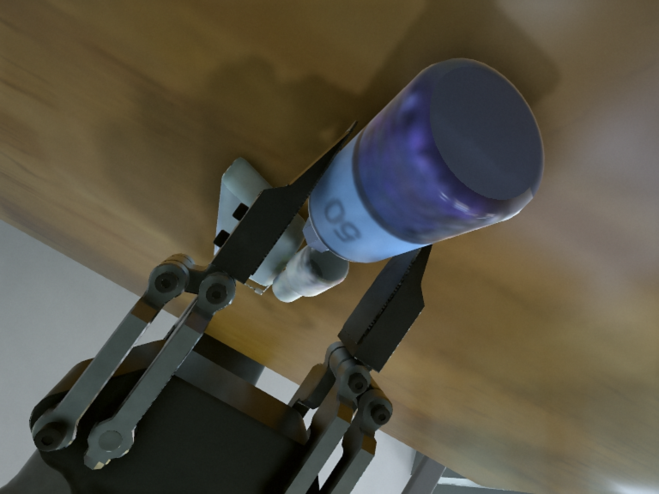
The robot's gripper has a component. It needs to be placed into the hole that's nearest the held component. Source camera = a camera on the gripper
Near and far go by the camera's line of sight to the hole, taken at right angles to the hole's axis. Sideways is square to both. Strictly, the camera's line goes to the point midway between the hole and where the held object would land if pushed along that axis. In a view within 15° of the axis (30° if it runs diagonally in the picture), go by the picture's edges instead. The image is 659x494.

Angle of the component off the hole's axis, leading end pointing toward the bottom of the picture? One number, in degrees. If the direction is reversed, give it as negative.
-4
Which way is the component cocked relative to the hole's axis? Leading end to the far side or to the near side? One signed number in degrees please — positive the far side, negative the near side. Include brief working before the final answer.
If it were straight, the component would be seen about 36° from end-on
It's seen about 26° from end-on
Its tail end leans 36 - 26 = 10° to the near side, so its leading end points to the far side
Final answer: +10
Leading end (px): (321, 232)
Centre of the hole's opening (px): (328, 260)
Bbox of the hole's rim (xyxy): [309, 240, 347, 280]
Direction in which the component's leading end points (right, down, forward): [-0.39, 0.19, 0.90]
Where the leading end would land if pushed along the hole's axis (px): (316, 236)
